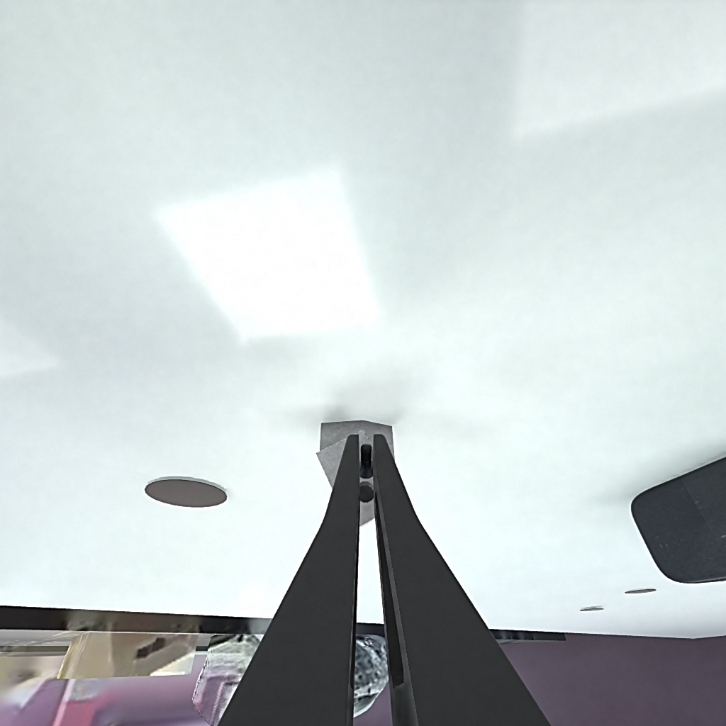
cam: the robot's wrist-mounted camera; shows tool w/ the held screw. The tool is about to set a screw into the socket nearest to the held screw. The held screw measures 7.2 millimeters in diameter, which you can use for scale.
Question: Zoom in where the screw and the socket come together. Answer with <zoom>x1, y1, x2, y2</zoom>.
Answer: <zoom>310, 410, 410, 510</zoom>
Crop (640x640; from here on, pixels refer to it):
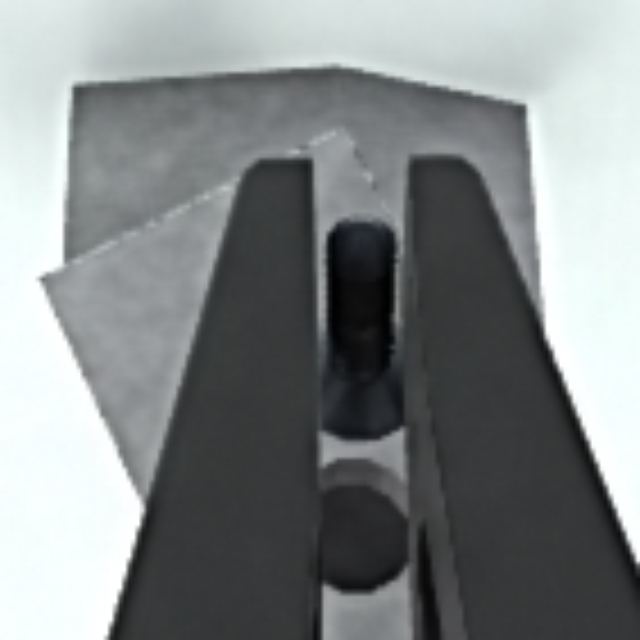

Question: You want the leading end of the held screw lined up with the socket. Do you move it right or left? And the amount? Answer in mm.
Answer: Right, 0.4 mm

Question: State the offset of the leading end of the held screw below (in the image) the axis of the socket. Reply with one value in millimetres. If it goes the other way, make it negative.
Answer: -3.0

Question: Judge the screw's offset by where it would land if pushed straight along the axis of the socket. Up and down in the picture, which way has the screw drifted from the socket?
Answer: Up

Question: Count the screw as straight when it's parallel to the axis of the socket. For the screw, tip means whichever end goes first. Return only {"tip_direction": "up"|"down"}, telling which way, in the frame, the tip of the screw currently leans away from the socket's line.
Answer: {"tip_direction": "down"}

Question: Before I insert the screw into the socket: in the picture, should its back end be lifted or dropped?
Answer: Dropped
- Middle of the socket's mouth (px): (354, 524)
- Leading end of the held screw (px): (358, 378)
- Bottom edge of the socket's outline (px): (355, 594)
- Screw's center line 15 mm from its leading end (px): (361, 259)
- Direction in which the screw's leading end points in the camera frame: [0.00, 0.61, 0.79]
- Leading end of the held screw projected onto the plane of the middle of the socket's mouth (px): (349, 477)
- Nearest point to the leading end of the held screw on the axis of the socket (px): (365, 435)
